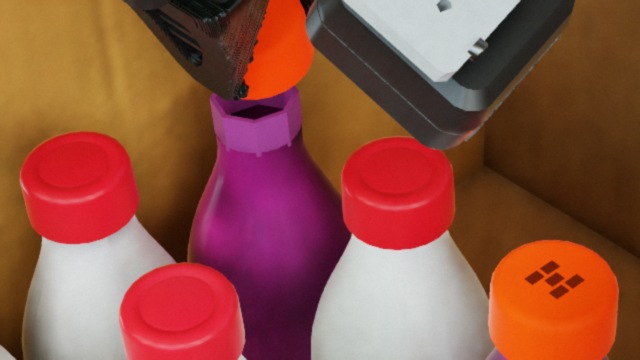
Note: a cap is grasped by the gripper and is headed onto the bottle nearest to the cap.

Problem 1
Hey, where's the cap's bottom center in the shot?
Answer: [259, 56]
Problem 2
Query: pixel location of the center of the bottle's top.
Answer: [254, 94]
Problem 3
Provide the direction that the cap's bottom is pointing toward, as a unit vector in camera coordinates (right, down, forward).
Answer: [0.15, 0.58, 0.80]
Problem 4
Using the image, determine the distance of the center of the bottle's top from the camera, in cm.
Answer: 40.5 cm
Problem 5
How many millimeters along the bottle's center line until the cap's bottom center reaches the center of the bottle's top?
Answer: 12.9 mm
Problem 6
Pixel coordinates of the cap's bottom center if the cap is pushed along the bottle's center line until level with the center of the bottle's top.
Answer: [263, 93]
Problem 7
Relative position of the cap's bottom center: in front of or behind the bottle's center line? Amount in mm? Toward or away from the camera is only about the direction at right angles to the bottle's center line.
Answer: Behind, 0.2 mm
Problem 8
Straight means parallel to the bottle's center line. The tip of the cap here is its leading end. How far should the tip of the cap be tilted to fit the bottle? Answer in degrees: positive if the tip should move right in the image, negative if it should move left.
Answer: -6.0°
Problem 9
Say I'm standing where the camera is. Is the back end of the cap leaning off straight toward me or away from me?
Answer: Toward
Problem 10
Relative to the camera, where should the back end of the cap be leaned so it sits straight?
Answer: Away from the camera
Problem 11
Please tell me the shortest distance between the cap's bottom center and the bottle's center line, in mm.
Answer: 2.6 mm
